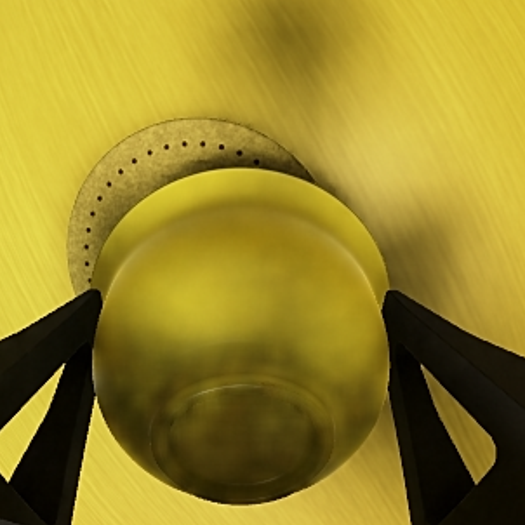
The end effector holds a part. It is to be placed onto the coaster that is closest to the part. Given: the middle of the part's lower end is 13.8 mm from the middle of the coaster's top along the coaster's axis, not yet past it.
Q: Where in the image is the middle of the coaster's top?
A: (192, 263)

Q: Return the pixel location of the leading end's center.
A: (240, 319)

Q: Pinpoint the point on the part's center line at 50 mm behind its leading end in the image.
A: (239, 428)

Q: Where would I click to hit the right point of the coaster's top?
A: (341, 266)

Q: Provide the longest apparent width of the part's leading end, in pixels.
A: 298 px

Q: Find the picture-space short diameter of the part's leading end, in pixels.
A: 265 px

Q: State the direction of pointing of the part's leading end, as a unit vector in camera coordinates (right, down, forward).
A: [0.02, -0.10, 0.99]

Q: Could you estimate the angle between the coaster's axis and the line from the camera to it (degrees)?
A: 19°

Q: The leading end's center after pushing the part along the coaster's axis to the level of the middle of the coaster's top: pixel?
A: (245, 305)

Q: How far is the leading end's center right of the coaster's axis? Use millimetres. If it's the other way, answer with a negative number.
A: 17.5

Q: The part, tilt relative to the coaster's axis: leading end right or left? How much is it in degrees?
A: Left, 8°

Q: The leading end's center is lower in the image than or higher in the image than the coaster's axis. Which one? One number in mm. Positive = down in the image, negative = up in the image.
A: 13.6

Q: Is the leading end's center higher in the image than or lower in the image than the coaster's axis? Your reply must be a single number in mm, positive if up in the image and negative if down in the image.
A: -13.6

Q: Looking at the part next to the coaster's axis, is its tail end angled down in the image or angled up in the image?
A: Down

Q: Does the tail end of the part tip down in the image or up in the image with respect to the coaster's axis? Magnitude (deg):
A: Down, 6°
